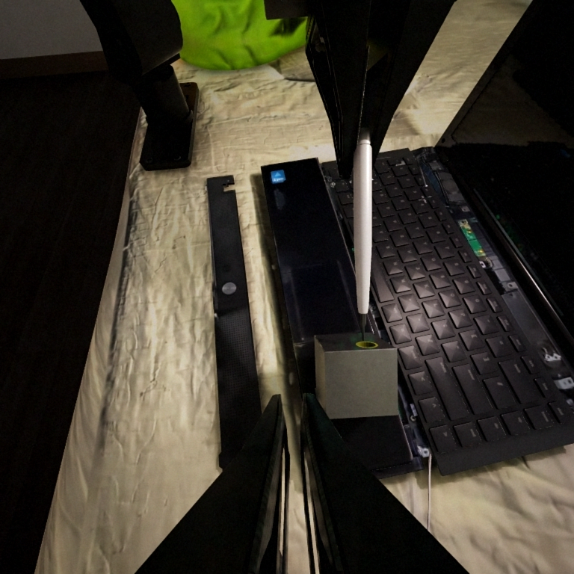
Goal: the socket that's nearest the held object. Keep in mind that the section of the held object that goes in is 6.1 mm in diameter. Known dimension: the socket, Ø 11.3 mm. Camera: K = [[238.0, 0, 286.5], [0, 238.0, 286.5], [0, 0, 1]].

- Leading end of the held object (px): (363, 341)
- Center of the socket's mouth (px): (366, 344)
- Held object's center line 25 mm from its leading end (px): (363, 303)
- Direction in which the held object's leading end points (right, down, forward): [0.04, 0.99, 0.11]
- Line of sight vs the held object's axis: 71°
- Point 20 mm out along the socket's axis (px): (366, 314)
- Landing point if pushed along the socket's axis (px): (363, 345)
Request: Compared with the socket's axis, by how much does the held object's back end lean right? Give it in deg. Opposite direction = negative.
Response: +1
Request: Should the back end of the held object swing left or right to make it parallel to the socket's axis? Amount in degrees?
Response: Left, 1°
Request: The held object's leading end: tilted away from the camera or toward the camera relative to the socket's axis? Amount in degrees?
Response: Away, 3°
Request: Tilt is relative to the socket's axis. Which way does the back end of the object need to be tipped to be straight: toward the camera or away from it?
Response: The back end needs to be tipped away from the camera.
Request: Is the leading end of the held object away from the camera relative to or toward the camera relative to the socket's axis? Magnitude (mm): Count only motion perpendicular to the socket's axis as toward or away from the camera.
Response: Unclear from this view: probably between 8 mm toward and 2 mm away. A closer look or another angle would help.
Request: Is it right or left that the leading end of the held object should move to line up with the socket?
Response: Right
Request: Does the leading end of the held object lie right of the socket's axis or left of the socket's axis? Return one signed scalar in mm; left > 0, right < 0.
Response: +2
